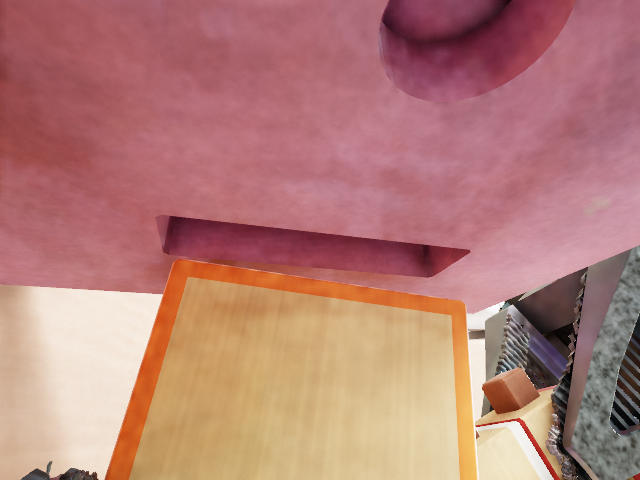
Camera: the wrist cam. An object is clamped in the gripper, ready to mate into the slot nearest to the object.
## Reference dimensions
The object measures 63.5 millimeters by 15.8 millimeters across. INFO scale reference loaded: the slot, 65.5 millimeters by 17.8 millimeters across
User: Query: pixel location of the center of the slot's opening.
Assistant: (320, 252)
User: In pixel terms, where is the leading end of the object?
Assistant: (319, 290)
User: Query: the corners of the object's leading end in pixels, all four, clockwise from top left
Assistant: (173, 255), (468, 299), (438, 318), (187, 281)
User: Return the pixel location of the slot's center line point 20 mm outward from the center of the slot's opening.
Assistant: (322, 345)
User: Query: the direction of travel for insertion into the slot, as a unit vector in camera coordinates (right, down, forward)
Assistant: [-0.02, -0.90, 0.44]
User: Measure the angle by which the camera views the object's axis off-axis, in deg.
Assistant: 71
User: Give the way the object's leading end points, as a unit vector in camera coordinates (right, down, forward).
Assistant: [0.11, -0.88, 0.45]
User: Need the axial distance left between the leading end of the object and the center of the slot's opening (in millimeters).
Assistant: 6
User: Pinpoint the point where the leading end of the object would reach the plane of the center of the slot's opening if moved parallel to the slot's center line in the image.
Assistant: (319, 266)
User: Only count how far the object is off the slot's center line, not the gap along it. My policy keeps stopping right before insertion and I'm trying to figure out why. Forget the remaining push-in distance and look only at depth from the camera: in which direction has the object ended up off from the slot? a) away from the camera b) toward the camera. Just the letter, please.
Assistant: a
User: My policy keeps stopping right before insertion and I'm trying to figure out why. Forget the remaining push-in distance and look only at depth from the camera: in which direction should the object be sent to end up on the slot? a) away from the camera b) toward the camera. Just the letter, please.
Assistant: b
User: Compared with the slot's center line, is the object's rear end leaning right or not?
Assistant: no
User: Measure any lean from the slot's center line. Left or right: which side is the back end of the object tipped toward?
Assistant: Left
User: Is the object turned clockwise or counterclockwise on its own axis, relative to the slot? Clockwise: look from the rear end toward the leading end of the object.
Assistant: counterclockwise
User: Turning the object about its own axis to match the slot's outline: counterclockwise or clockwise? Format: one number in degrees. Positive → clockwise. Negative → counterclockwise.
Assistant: +9
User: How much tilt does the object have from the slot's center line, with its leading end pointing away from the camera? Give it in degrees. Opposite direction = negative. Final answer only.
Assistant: +1
